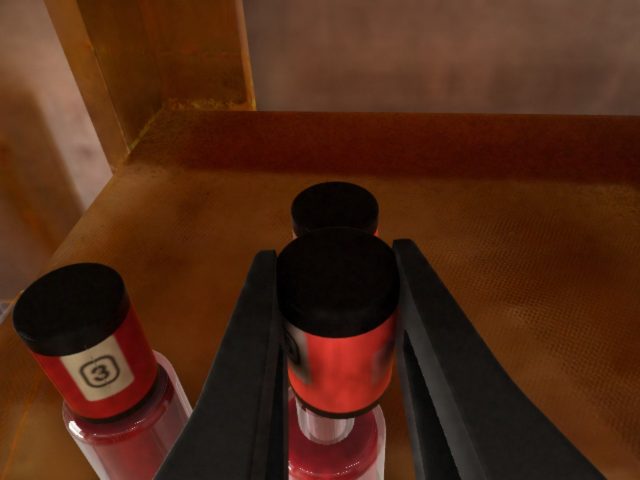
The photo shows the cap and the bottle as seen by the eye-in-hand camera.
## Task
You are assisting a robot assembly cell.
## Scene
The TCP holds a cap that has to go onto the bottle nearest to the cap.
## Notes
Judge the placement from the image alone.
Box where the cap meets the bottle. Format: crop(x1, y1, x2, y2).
crop(200, 220, 460, 480)
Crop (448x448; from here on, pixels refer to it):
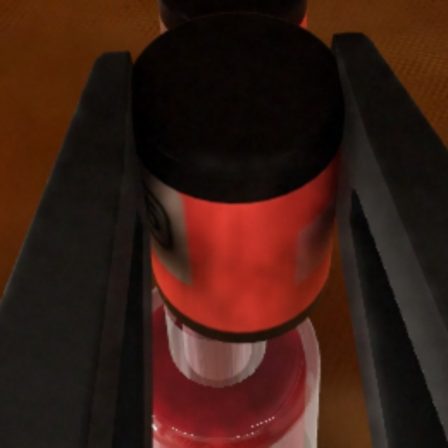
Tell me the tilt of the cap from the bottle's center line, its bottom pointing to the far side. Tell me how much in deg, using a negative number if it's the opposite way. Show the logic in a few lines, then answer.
Bottom at (241, 261)
30 mm back along its center line: (235, 91)
If it were straight, that would be at (238, 87)
The difference has a component of 3.6 px to the near side
At about 7.05 px/mm, that's 3.6 / 7.05 = 0.5 mm
Its rear end leans asin(0.5 / 30) = 1° that way, so its bottom points to the far side
Answer: 1
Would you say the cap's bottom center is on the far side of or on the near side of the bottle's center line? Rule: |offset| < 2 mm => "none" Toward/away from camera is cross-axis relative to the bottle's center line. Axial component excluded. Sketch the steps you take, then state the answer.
Bottom at (241, 261), bottle at (215, 292)
Gap along the axis ≈ 4.3 mm
Pushed straight on, it lands at (241, 281)
Its miss has a component of 10.7 px to the far side
Scale that way ≈ 6.98 px/mm
Offset = 10.7 / 6.98 = 1.5 mm
Answer: none
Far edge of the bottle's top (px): (213, 248)
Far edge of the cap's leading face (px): (237, 190)
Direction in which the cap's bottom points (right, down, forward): [0.05, 0.74, 0.67]
